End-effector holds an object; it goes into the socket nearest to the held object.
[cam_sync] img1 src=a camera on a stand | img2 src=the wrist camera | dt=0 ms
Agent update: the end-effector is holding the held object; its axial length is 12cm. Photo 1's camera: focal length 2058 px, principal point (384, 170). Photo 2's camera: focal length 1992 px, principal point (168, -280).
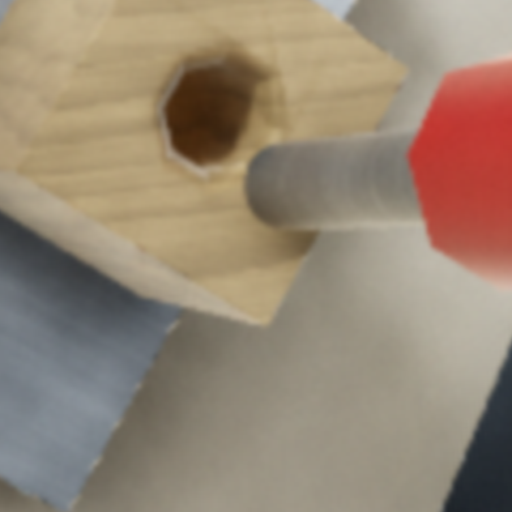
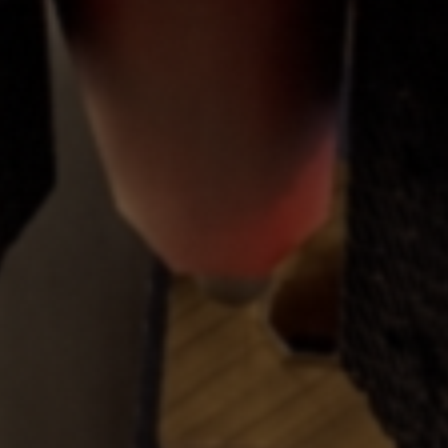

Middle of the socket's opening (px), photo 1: (222, 117)
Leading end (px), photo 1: (280, 186)
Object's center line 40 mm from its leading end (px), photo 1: (504, 170)
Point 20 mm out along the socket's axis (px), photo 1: (312, 119)
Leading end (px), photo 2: (233, 266)
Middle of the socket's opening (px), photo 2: (314, 299)
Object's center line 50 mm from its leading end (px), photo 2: (221, 142)
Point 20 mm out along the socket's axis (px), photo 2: (317, 242)
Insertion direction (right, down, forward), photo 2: [0.05, 0.52, 0.85]
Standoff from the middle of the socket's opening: 1 mm
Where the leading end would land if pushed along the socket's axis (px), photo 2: (233, 267)
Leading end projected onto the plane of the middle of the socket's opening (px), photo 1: (277, 186)
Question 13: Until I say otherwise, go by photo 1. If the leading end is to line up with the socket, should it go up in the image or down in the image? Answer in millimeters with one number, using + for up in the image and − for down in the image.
+6
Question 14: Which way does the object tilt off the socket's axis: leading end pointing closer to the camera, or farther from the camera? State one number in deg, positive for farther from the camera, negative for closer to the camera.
-2
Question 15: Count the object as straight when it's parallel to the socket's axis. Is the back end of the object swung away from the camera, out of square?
Yes
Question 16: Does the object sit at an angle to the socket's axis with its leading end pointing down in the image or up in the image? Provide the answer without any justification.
Down
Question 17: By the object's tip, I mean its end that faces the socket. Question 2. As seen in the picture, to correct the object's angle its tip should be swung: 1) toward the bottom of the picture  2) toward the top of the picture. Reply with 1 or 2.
2
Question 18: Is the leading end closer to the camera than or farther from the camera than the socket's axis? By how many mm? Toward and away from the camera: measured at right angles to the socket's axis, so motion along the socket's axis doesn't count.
Farther, 6 mm
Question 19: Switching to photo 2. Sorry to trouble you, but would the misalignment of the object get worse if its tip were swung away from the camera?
Yes
